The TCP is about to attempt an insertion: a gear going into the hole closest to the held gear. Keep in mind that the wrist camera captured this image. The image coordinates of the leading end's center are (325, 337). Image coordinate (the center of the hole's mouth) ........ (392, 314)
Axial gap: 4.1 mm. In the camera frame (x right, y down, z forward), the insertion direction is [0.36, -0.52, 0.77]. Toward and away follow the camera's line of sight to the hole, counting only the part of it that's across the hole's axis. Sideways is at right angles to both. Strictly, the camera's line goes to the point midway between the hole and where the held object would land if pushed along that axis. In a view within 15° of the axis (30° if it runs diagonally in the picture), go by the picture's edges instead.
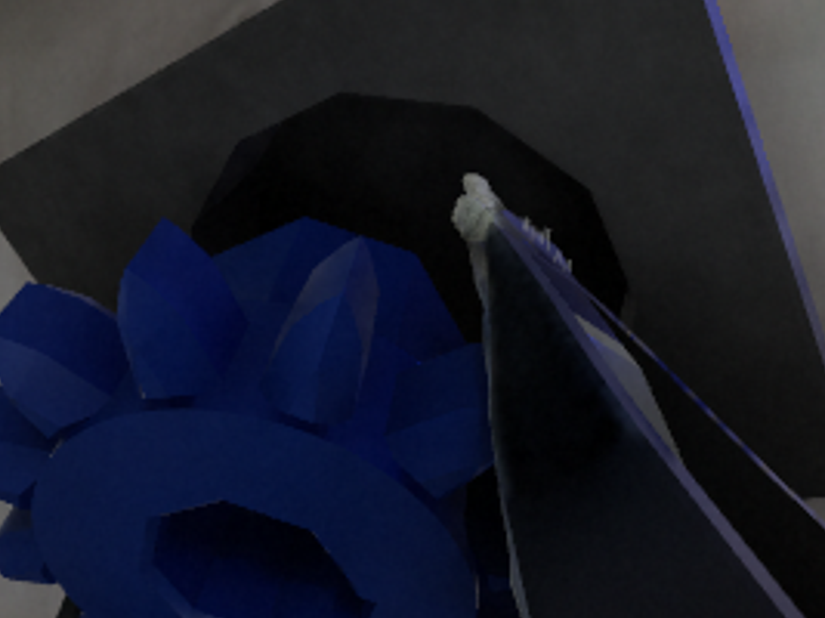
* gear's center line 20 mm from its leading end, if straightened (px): (246, 465)
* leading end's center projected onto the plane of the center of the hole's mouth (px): (338, 316)
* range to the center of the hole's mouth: 8.5 cm
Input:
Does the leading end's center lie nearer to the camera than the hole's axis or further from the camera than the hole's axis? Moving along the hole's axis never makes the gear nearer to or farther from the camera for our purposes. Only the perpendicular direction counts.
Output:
further
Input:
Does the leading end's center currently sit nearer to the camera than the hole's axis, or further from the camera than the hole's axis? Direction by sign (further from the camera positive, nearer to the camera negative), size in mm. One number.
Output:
3.6
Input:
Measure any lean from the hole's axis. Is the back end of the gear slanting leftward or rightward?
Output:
It slants rightward.
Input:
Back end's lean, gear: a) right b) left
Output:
a
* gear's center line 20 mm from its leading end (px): (277, 481)
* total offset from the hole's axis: 6.0 mm
